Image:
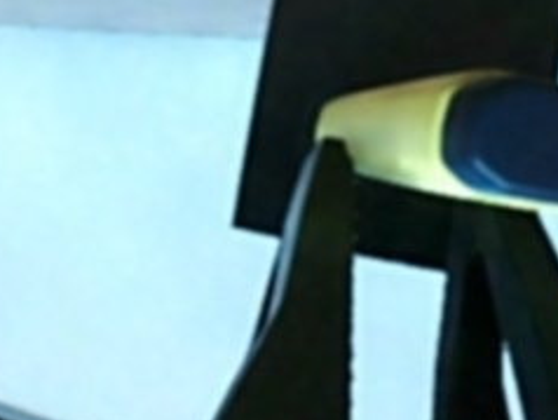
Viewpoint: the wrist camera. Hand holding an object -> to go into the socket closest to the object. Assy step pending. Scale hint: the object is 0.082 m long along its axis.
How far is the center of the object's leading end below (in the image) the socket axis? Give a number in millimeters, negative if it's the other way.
-0.6
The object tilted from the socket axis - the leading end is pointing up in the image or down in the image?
Up
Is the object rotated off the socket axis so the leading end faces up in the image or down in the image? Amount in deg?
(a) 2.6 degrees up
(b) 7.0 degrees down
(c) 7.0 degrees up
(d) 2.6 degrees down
a
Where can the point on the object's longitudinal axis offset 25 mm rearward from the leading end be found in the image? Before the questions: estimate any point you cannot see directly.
x=414, y=140
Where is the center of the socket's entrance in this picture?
x=375, y=144
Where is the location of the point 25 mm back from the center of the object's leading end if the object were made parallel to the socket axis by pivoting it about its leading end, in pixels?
x=346, y=132
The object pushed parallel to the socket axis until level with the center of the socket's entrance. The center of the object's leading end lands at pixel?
x=392, y=140
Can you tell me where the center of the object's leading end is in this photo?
x=380, y=138
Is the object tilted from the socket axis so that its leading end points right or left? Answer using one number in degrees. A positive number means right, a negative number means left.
-24.4
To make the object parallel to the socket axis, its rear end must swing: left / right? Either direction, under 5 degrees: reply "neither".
Left
